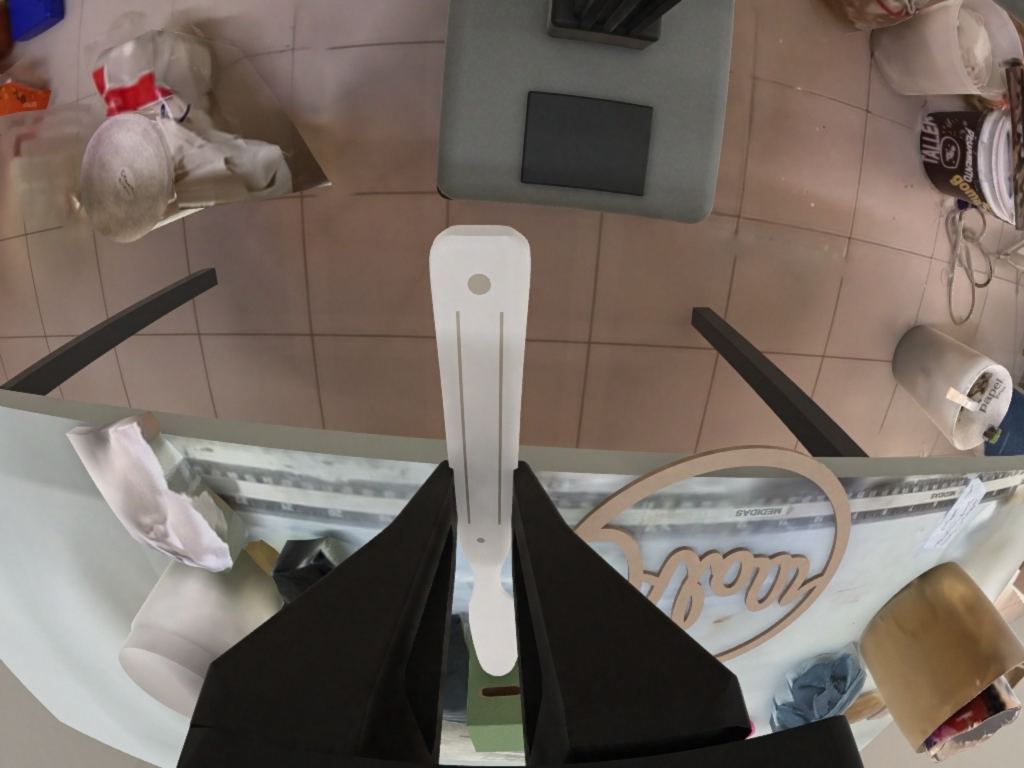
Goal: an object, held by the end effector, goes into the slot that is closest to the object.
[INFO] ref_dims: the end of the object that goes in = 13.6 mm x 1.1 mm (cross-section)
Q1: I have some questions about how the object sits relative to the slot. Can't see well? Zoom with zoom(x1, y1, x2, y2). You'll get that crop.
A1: zoom(450, 600, 570, 720)
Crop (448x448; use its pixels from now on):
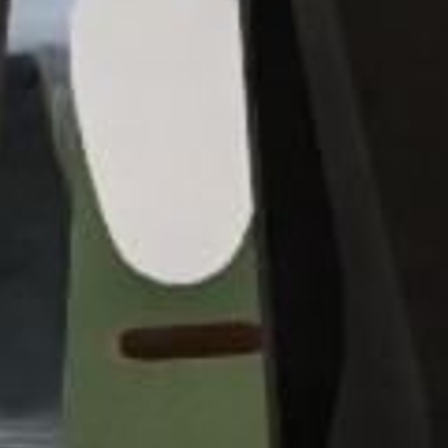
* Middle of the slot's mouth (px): (191, 341)
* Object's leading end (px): (177, 278)
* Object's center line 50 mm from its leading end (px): (175, 116)
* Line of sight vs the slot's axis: 30.0°
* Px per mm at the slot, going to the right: 8.1
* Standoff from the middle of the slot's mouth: 16 mm
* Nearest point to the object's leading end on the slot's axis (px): (177, 278)
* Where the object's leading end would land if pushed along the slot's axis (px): (191, 341)
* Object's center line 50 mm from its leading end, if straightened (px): (122, 22)
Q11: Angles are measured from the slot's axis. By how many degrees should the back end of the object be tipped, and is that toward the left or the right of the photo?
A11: 3.5°, toward the left.
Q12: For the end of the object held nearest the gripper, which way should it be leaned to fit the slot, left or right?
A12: left
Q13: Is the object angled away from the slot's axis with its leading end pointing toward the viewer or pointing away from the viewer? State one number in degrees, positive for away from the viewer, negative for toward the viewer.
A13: 13.6
